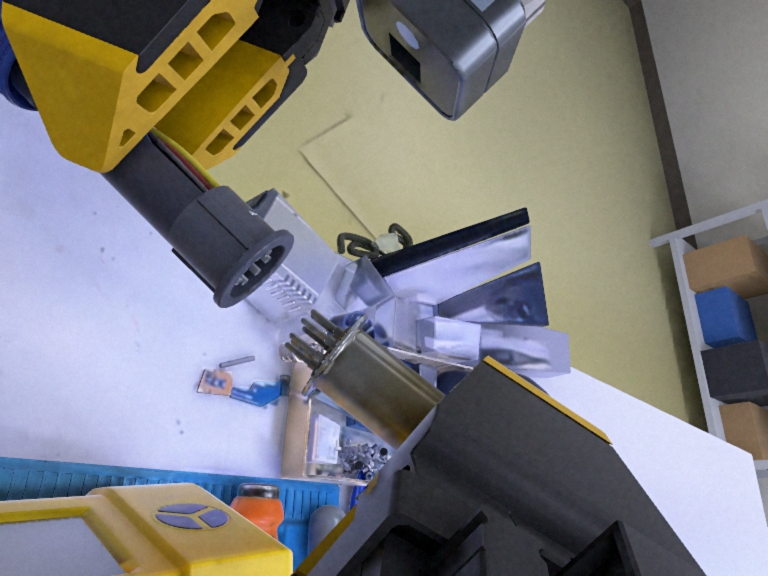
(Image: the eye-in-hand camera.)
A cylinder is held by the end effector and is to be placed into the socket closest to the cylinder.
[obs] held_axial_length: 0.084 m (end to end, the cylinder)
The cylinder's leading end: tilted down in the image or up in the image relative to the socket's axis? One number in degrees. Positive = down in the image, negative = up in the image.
6

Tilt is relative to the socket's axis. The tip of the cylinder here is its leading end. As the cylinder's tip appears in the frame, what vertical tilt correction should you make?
Tip tilted up

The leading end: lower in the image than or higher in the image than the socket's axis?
Lower

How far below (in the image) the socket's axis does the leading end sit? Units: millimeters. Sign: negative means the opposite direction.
2.9

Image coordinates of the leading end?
(299, 326)

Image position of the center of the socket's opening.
(258, 272)

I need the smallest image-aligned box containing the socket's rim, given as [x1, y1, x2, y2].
[230, 246, 284, 298]

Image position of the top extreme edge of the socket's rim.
(284, 247)

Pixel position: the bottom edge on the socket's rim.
(231, 297)

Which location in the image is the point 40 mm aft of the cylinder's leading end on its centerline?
(409, 413)

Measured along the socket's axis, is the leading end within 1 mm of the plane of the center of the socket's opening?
No

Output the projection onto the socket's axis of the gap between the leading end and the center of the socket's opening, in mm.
20.4 mm

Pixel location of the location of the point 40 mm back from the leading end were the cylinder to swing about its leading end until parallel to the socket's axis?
(398, 425)

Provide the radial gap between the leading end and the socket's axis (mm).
3.3 mm
